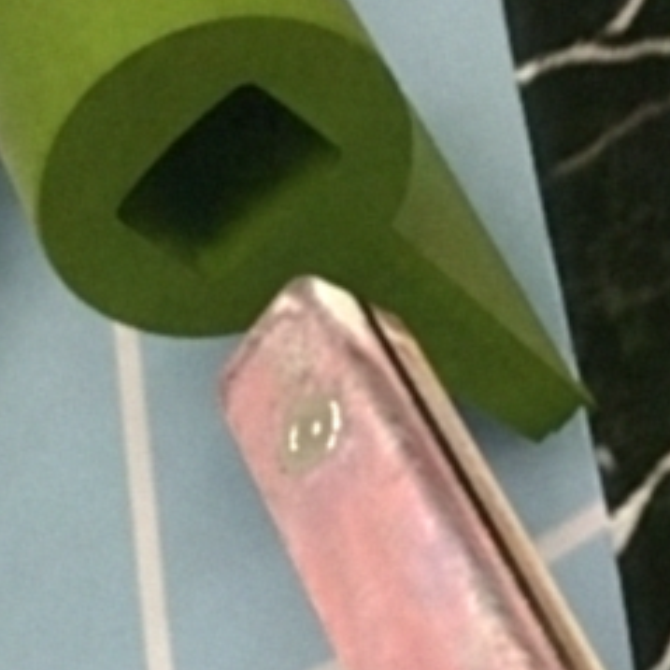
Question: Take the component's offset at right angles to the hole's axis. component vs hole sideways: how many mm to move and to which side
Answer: 1 mm, right
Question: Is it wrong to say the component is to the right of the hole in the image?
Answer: Yes
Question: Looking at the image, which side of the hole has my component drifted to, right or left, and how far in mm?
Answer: Left, 1 mm
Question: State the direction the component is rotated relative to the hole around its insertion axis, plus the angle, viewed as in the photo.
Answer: counterclockwise, 9°
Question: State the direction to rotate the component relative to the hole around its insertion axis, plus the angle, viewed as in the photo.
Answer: clockwise, 9°
